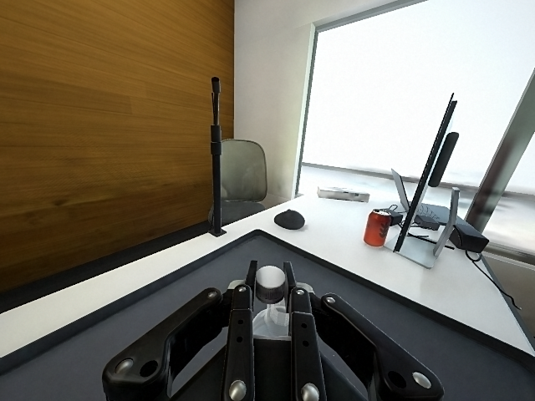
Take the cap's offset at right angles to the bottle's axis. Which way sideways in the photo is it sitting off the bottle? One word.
left

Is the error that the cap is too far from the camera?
Yes

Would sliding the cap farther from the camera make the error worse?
Yes
